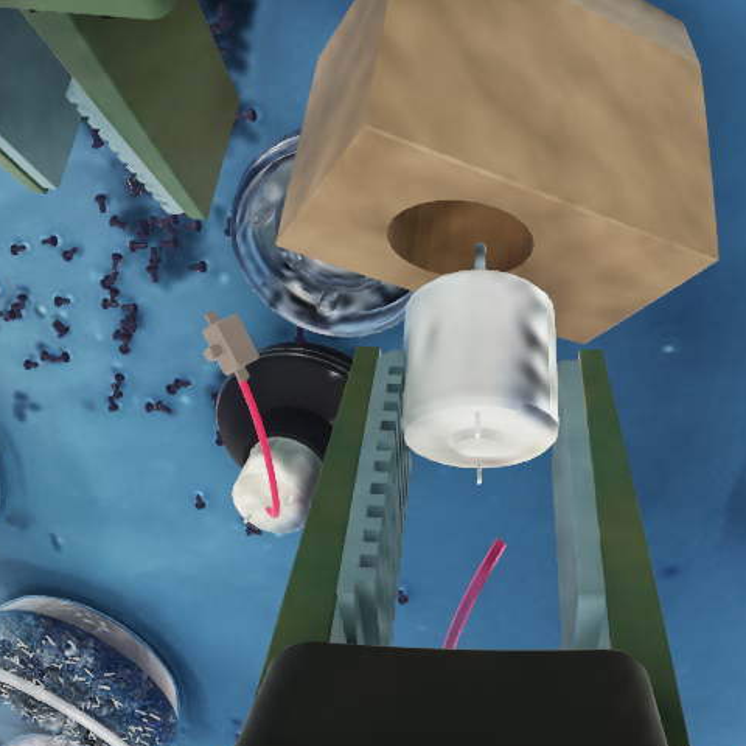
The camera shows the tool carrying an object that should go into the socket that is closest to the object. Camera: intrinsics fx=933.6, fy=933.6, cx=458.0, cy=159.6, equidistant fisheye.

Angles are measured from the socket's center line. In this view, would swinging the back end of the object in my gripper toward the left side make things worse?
No

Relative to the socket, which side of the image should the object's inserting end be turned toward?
Right

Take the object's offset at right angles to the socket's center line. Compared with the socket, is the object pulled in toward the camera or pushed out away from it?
Pulled in

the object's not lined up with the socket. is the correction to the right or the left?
to the left

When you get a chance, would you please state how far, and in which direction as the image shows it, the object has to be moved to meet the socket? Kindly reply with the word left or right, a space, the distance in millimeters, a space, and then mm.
left 3.6 mm

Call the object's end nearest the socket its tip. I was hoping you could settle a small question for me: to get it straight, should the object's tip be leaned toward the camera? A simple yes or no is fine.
Yes

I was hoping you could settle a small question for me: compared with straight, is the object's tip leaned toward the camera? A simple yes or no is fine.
No

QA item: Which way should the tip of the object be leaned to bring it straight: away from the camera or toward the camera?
The tip should be leaned 6° toward the camera.
